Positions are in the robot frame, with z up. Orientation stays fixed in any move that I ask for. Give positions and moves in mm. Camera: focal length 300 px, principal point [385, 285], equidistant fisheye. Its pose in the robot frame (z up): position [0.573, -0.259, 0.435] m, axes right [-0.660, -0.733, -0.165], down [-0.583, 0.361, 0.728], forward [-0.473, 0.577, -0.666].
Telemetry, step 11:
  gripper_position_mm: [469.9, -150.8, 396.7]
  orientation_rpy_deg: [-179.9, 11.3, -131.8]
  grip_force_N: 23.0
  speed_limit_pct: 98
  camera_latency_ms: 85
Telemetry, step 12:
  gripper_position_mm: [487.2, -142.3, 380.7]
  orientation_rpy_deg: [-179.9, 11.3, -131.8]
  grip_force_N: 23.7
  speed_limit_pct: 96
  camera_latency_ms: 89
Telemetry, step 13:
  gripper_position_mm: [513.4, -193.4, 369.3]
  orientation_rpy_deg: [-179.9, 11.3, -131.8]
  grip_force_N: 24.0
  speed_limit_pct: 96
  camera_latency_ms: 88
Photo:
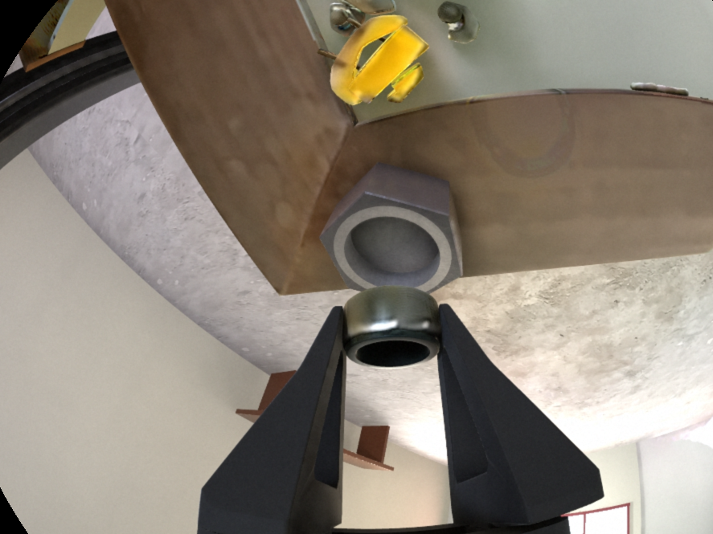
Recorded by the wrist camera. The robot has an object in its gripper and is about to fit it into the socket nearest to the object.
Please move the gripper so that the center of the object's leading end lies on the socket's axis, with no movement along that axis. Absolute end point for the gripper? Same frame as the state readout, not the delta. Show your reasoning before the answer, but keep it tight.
Now at [513.4, -193.4, 369.3]
Move by [9.5, -5.0, 0.0]
x: 513.4 + 9.5 = 522.9
y: -193.4 - 5.0 = -198.4
z: 369.3 + 0.0 = 369.3
So: [522.9, -198.4, 369.3]
